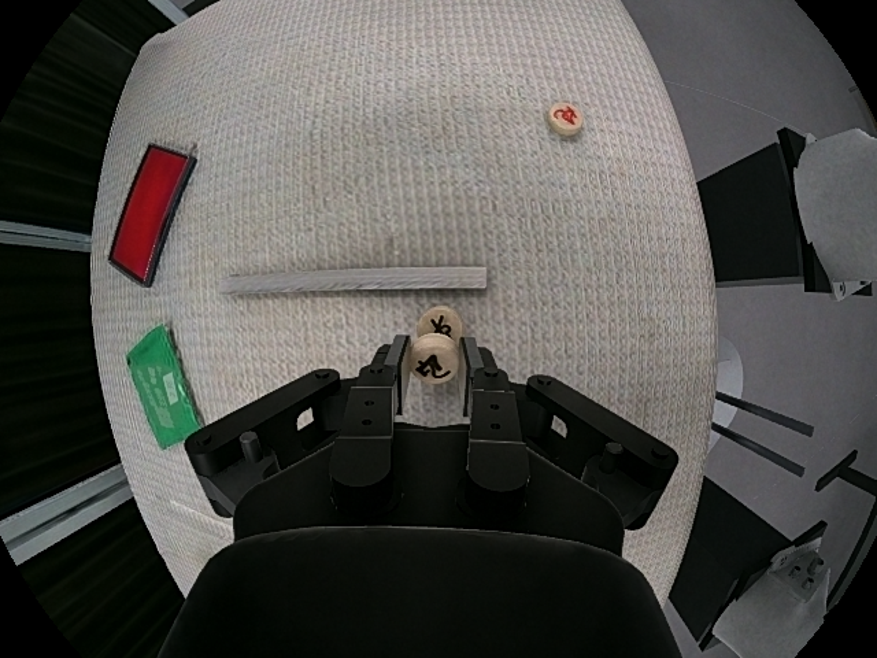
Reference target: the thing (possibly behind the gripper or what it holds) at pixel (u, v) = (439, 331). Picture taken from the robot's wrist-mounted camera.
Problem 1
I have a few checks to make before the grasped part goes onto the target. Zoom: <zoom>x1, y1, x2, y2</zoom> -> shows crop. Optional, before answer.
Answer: <zoom>360, 280, 520, 440</zoom>
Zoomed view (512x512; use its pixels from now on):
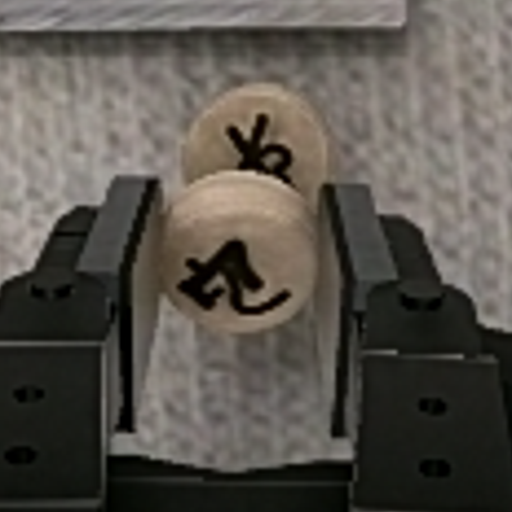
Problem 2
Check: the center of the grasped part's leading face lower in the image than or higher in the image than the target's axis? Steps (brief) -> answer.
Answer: Leading end at [239, 231], target at [255, 164]
Gap along the axis ≈ 9.1 mm
Pushed straight on, it lands at [243, 224]
Its miss has a component of 59.9 px down in the image
Scale that way ≈ 6.14 px/mm
Offset = 59.9 / 6.14 = 9.8 mm
So: Lower
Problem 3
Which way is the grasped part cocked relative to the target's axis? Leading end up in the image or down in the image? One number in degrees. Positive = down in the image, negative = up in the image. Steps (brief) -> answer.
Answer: Leading end at [239, 231]
10 mm back along its center line: [238, 271]
If it were straight, that would be at [233, 240]
The difference has a component of 31.8 px down in the image
At about 6.78 px/mm, that's 31.8 / 6.78 = 4.7 mm
Its back end leans asin(4.7 / 10) = 28° that way, so its leading end points up in the image
So: -28
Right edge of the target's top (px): [329, 164]
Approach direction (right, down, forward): [0.06, -0.07, 1.00]
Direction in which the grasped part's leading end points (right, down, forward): [0.00, -0.53, 0.85]
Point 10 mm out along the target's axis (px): [251, 169]
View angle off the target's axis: 5°
